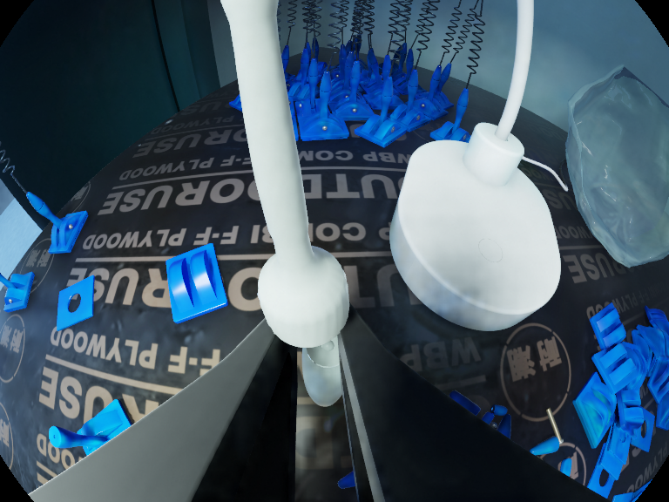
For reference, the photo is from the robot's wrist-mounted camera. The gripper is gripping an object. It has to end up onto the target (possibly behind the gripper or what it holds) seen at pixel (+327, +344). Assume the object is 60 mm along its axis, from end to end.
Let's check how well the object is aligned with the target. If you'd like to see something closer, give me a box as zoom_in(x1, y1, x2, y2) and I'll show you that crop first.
zoom_in(240, 220, 390, 370)
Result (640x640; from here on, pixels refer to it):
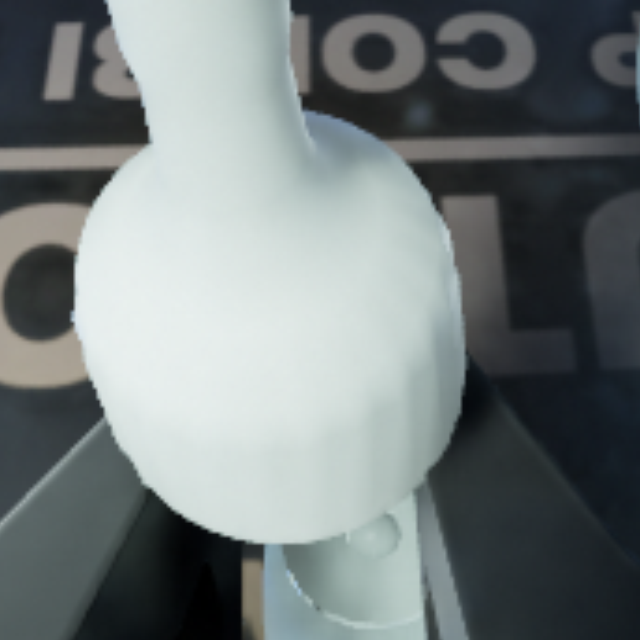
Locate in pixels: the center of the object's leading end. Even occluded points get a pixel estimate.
[286, 379]
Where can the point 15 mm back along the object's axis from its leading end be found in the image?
[246, 212]
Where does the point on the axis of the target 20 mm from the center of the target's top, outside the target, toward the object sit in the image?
[380, 438]
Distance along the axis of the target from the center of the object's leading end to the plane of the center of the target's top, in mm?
Hard to tell from nearly end-on: about 20 to 31 mm. A look from the side would help.
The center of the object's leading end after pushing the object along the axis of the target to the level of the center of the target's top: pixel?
[305, 515]
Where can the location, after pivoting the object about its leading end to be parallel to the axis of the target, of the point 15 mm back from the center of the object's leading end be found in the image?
[268, 236]
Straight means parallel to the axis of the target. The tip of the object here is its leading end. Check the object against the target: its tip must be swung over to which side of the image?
Left
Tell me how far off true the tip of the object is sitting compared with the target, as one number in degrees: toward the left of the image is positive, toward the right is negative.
-3°
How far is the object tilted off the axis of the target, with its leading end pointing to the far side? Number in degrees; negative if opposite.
-5
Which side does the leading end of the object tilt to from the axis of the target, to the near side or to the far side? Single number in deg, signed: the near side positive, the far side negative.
5
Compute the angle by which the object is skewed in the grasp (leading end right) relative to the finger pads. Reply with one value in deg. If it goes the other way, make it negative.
0
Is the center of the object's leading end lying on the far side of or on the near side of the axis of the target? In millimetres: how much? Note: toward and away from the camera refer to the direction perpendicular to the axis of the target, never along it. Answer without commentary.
1 mm to the far side
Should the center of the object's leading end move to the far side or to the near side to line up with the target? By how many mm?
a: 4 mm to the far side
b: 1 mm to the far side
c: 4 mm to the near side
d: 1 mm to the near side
d
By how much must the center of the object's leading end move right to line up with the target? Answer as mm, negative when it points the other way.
5
